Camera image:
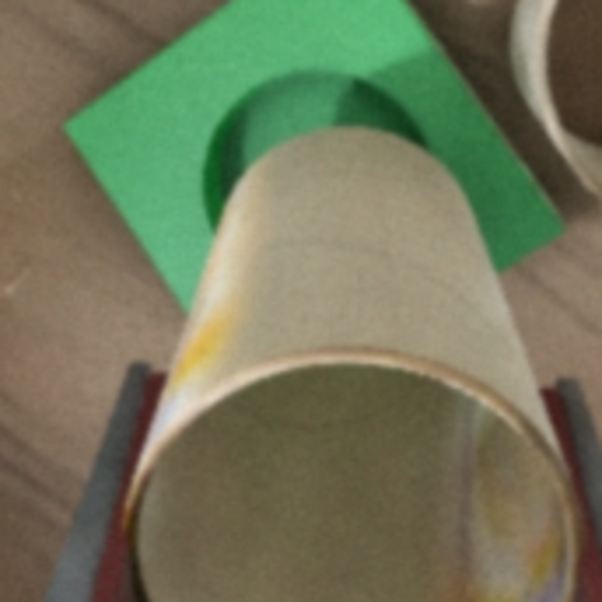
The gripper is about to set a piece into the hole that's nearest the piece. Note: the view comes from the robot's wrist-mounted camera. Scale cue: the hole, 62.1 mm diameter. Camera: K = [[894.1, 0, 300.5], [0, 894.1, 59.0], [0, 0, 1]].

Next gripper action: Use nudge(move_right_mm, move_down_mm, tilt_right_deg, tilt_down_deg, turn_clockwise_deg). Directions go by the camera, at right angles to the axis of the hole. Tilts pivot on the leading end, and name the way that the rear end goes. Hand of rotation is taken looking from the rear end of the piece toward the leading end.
nudge(-11.2, -10.7, -8, -10, 0)
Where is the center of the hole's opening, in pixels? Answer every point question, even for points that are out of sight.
(316, 187)
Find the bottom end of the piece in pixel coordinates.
(347, 250)
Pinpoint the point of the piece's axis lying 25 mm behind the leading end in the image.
(348, 301)
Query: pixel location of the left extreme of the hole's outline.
(202, 183)
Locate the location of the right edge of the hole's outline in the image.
(436, 192)
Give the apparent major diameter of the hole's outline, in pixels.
239 px
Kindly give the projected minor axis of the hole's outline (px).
229 px
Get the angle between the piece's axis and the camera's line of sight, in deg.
25 degrees
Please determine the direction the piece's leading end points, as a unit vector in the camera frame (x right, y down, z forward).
[0.05, -0.22, 0.98]
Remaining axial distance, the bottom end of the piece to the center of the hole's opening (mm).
Hard to tell from nearly end-on: probably 15 to 40 mm. A look from the side would help.
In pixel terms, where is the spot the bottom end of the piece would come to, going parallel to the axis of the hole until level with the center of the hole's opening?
(359, 230)
